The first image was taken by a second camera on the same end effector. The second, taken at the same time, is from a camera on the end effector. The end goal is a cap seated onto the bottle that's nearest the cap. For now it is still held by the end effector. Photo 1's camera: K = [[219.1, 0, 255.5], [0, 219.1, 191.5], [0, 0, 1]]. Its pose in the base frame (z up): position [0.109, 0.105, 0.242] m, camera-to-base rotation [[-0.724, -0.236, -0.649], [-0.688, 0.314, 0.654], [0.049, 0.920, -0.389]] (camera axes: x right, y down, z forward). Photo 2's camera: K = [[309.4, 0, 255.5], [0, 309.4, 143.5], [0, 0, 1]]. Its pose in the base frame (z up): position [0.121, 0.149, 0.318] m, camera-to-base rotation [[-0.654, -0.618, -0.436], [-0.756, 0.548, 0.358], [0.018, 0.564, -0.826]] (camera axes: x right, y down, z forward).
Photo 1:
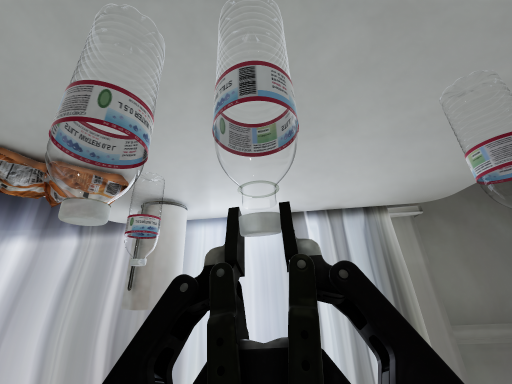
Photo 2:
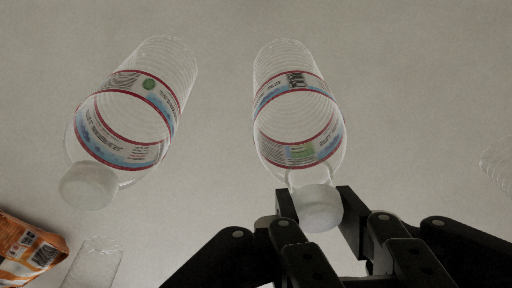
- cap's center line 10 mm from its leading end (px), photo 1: [261, 231]
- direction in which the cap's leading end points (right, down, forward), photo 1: [-0.09, -0.95, 0.28]
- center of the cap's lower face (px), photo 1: [259, 216]
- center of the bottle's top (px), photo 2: [311, 188]
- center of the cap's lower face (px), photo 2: [313, 201]
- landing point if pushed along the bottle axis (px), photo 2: [310, 191]
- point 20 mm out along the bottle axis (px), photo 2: [318, 216]
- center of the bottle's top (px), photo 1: [259, 204]

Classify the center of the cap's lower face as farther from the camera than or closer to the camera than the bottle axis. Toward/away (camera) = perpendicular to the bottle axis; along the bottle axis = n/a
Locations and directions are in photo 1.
farther

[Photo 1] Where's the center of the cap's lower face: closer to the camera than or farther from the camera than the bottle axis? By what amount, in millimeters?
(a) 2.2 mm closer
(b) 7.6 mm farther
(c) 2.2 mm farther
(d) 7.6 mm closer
c
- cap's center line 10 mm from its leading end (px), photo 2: [316, 216]
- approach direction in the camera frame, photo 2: [-0.02, -0.56, 0.83]
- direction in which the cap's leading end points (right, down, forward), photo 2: [-0.04, -0.65, 0.76]

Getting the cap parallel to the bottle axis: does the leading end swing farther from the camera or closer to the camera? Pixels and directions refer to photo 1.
farther

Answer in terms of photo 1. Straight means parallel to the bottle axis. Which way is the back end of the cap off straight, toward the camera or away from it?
Away from the camera, by 6°.
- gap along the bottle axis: 7.1 mm
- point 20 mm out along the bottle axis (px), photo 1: [261, 235]
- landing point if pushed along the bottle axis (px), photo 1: [259, 205]

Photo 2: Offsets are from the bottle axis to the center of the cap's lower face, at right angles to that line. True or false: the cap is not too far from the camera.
False

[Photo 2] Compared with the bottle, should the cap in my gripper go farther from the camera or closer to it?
It should go closer to the camera.
